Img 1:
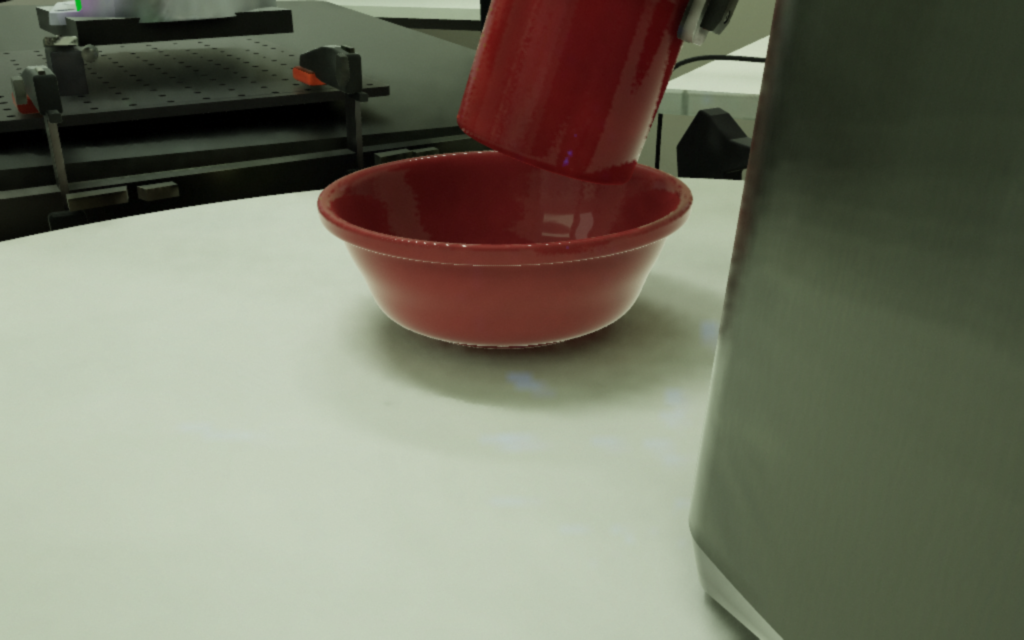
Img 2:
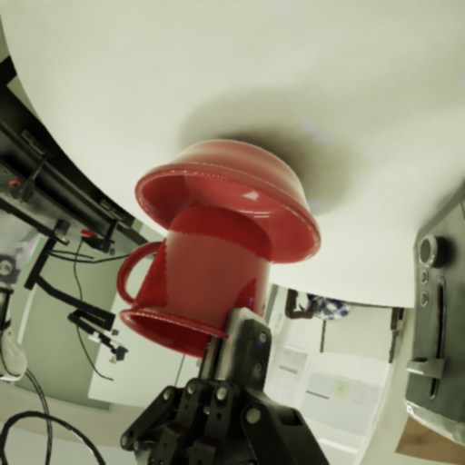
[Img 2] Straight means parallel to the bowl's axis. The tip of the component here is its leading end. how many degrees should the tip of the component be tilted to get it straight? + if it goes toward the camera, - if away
+19°

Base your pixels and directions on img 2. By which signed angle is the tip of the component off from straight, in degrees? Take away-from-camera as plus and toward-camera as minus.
+19°

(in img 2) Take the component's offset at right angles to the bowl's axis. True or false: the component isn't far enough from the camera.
True

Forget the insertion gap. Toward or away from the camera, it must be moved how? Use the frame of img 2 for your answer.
Away from the camera

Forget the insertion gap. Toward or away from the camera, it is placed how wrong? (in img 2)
Too much toward the camera
